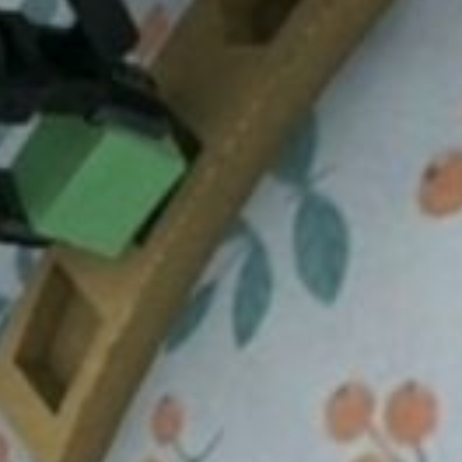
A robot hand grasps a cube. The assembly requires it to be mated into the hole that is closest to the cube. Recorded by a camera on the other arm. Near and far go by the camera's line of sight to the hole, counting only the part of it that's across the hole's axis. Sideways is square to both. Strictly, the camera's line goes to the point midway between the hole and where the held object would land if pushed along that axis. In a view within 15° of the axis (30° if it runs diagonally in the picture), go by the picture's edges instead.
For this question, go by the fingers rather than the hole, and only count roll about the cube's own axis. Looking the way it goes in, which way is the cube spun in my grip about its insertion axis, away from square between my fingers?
Counterclockwise
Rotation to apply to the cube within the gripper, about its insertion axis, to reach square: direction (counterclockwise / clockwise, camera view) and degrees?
clockwise, 7°
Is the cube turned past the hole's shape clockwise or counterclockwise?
clockwise
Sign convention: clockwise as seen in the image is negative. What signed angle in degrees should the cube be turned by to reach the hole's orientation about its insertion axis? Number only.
6
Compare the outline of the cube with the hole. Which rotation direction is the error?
Clockwise
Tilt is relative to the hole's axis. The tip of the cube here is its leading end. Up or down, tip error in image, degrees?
Down 8°
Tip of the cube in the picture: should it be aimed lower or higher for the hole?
higher
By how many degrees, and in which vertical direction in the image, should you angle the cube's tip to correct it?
8° up
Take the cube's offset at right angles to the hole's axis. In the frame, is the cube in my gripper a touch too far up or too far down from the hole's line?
down
